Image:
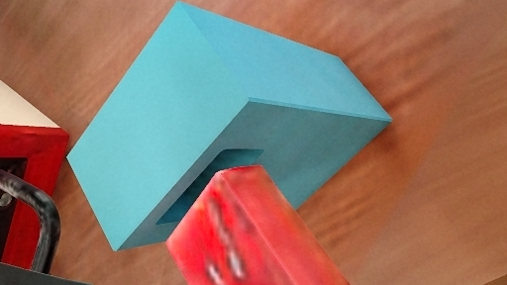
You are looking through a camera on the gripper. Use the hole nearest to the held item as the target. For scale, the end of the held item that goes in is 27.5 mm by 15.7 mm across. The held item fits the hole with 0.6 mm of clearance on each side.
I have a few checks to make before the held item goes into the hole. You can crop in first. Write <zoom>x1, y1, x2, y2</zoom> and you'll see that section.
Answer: <zoom>80, 35, 330, 285</zoom>
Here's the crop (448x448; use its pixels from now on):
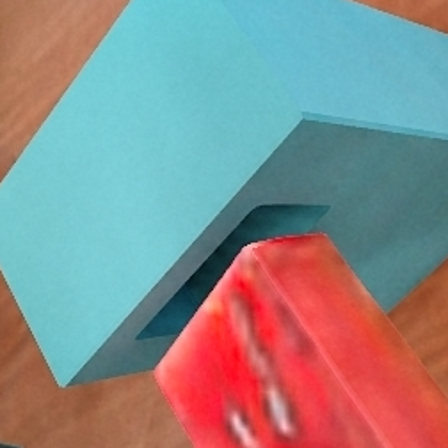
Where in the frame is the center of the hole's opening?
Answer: (233, 272)
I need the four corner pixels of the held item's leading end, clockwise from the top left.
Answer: (242, 238), (326, 228), (230, 350), (146, 371)
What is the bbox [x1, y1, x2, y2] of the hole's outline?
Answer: [132, 203, 334, 340]
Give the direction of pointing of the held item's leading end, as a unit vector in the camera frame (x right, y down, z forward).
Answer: [-0.54, -0.72, 0.43]
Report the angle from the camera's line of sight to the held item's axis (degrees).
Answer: 67 deg
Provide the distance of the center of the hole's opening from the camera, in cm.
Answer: 12.5 cm
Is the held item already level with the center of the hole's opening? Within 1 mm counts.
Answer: No
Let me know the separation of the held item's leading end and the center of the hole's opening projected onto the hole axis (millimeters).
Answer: 4 mm
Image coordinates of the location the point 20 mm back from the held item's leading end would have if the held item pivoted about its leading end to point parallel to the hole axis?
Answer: (314, 426)
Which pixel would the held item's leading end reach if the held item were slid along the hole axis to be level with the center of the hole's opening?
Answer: (222, 278)
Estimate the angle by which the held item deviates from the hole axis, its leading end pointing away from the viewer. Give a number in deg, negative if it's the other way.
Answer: 2
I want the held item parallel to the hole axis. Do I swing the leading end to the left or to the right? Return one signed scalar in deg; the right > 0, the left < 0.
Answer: 1
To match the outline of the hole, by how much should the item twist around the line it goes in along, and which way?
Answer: Clockwise, 7°.
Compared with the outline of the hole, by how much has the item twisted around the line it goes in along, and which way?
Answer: Anticlockwise, 7°.
